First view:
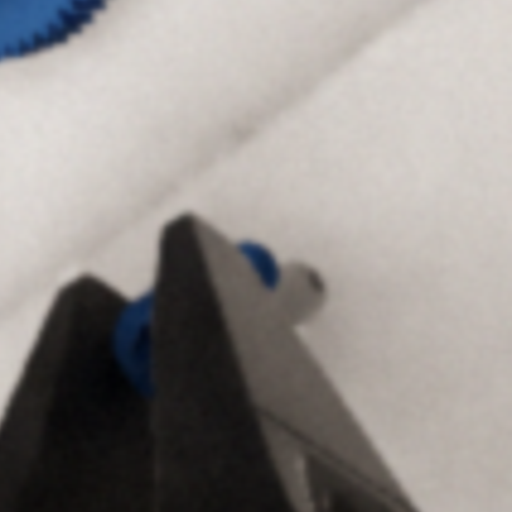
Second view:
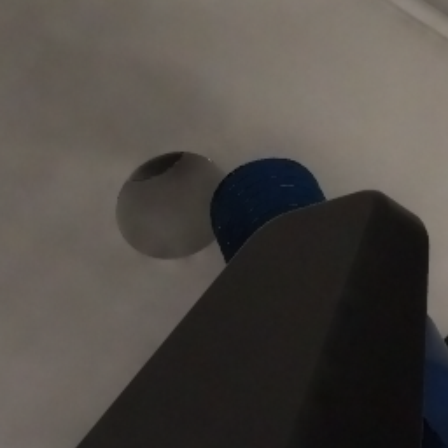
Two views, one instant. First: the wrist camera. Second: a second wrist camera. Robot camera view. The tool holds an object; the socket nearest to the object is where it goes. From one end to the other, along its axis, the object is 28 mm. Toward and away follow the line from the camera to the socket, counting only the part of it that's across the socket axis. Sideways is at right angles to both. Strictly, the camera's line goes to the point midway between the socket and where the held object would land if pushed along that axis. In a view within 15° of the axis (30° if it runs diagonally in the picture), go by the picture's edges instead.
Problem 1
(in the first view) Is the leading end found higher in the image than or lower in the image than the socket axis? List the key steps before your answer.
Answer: Leading end at [251, 269], socket at [295, 292]
Gap along the axis ≈ 9.1 mm
Pushed straight in, it lands at [276, 251]
Its miss has a component of 37.9 px toward the top of the picture
Scale that way ≈ 6.89 px/mm
Offset = 37.9 / 6.89 = 5.5 mm
=> Higher

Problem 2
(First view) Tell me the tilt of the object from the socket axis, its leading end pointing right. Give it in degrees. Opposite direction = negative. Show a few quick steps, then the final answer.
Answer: Leading end at [251, 269]
10 mm back along its center line: [223, 295]
If it were straight, that would be at [219, 291]
The difference has a component of 3.8 px right
At about 7.24 px/mm, that's 3.8 / 7.24 = 0.5 mm
Its back end leans asin(0.5 / 10) = 3° that way, so its leading end points left
=> -3

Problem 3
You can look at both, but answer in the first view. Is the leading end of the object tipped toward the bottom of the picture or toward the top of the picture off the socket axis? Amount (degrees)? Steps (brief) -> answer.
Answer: Leading end at [251, 269]
10 mm back along its center line: [223, 295]
If it were straight, that would be at [219, 291]
The difference has a component of 3.5 px toward the bottom of the picture
At about 7.7 px/mm, that's 3.5 / 7.7 = 0.5 mm
Its back end leans asin(0.5 / 10) = 3° that way, so its leading end points toward the top of the picture
=> 3° up
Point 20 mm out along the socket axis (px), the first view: [237, 339]
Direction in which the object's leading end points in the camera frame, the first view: [0.39, -0.10, 0.92]
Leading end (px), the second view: [263, 203]
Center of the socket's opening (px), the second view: [175, 206]
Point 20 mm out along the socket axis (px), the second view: [240, 343]
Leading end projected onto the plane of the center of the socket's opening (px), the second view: [232, 149]

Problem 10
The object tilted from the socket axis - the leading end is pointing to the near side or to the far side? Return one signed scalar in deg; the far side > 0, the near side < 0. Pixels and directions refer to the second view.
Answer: -3

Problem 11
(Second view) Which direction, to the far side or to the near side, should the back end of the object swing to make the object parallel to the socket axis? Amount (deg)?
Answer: 3° to the near side
